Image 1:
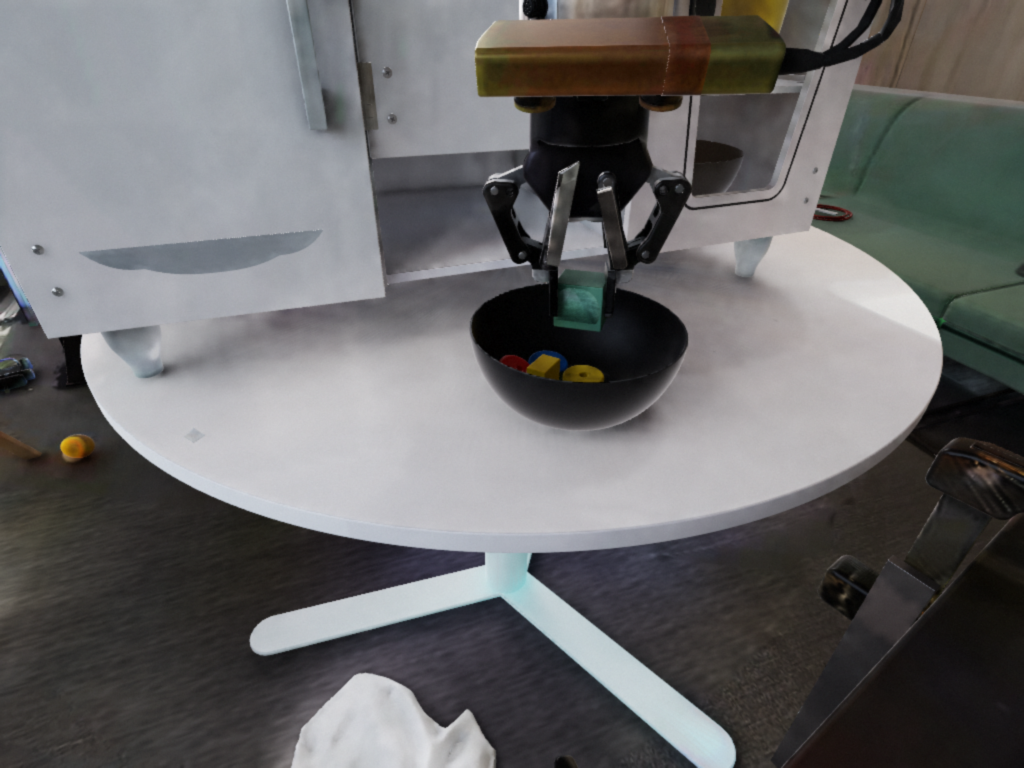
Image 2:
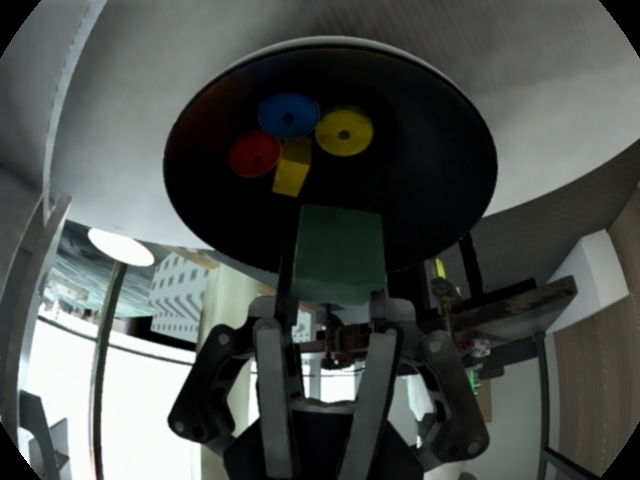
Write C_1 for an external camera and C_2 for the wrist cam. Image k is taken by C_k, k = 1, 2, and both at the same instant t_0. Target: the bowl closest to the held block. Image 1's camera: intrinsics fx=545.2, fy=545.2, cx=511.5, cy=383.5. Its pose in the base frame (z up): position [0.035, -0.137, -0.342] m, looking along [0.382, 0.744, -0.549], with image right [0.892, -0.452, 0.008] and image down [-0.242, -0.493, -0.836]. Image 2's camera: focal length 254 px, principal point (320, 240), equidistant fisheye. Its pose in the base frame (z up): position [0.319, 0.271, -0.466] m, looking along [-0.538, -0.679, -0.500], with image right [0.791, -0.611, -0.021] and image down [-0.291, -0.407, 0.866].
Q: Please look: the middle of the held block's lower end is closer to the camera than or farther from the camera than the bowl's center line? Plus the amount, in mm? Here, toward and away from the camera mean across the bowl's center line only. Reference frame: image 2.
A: farther, 0.6 mm

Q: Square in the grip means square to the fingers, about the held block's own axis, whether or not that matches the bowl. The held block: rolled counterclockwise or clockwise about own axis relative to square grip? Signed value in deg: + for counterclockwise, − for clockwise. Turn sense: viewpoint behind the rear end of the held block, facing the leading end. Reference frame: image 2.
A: -14.4

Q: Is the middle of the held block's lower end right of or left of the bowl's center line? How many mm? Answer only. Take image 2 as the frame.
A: right, 2.8 mm

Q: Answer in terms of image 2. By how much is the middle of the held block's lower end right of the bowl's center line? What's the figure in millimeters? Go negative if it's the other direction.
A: 2.8

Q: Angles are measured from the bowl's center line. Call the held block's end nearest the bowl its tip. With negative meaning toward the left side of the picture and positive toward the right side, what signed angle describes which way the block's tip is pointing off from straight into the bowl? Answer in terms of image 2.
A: +2.0°

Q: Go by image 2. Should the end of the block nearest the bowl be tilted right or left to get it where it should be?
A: left

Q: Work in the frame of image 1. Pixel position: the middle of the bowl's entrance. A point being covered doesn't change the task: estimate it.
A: (577, 324)

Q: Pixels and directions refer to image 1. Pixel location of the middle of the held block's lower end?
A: (581, 320)

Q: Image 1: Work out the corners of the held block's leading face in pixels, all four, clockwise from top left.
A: (563, 310), (608, 315), (600, 332), (553, 326)

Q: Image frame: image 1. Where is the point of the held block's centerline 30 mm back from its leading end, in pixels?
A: (582, 285)

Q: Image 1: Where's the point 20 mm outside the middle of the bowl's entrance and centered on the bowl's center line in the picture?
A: (579, 301)

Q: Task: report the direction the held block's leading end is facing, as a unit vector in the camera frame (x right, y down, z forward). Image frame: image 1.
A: [0.03, 0.84, 0.54]

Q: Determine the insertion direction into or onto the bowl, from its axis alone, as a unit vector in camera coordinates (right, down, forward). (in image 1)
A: [-0.01, 0.84, 0.55]

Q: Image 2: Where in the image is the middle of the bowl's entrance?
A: (330, 219)

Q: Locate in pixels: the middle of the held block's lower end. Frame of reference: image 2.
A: (336, 225)

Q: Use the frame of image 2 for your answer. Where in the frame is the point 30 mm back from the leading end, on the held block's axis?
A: (334, 282)

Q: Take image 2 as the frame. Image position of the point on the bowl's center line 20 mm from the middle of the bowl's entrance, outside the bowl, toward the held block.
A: (330, 254)

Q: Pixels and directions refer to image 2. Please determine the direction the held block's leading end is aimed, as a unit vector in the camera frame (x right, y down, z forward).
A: [0.06, -0.86, 0.50]

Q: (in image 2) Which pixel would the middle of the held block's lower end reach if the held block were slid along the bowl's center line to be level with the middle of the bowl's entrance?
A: (336, 219)

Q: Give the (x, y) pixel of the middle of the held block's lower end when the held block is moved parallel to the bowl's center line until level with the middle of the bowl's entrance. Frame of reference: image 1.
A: (580, 325)

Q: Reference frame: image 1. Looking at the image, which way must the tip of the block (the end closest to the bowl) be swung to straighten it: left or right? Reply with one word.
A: left

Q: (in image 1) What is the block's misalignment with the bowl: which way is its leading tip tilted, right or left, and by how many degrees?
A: Right, 2.0 degrees
